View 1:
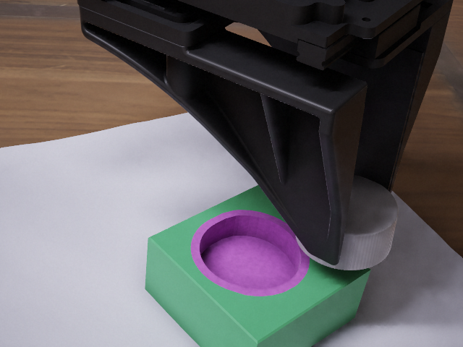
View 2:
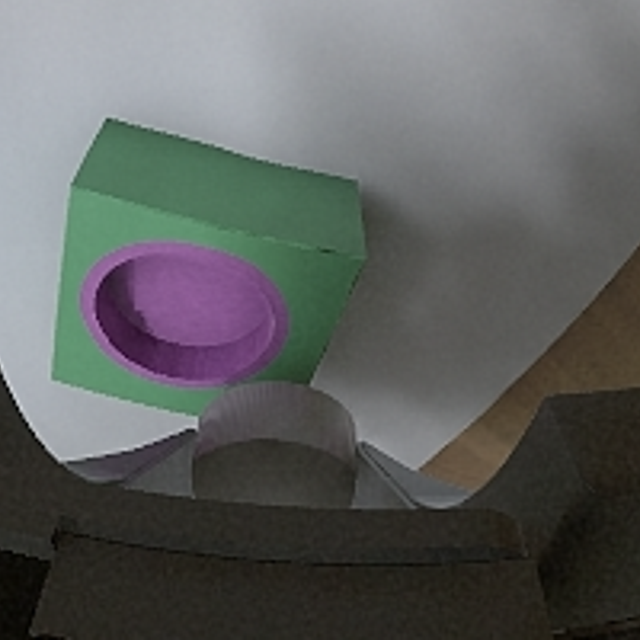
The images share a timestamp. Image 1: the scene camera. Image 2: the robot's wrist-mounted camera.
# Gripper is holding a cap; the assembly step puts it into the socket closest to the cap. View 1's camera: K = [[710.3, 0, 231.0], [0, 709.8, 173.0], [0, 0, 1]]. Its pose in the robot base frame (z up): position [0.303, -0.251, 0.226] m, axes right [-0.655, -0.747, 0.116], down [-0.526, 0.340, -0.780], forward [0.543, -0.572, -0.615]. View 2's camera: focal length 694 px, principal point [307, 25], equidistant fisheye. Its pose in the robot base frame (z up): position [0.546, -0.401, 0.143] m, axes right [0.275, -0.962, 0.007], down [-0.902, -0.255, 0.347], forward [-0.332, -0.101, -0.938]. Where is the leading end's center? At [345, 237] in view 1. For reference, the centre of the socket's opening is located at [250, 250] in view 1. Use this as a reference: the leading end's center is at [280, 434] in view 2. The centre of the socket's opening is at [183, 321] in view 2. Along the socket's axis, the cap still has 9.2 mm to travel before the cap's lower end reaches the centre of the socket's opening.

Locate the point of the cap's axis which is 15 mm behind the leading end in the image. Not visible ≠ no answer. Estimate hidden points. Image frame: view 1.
[350, 208]
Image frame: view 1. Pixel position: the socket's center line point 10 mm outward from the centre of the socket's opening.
[254, 231]
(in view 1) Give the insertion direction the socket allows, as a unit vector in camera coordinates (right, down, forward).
[-0.12, 0.78, 0.62]
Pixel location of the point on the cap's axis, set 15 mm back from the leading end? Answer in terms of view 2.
[277, 482]
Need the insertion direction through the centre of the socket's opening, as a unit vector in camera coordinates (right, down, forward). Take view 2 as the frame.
[-0.01, -0.35, 0.94]
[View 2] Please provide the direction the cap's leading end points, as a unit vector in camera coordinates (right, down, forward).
[0.01, -0.26, 0.96]
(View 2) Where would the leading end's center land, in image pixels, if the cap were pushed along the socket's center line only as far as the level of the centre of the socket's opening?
[281, 405]
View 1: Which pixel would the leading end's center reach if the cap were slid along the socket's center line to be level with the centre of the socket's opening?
[340, 254]
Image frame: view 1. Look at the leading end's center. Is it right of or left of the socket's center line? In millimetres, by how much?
Right, 34 mm
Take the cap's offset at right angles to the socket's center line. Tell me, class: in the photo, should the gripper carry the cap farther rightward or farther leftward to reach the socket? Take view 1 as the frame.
It should carry it farther leftward.
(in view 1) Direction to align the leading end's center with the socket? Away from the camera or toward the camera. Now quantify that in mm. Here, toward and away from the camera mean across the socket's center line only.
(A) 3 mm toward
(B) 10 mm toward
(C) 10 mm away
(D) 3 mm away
B
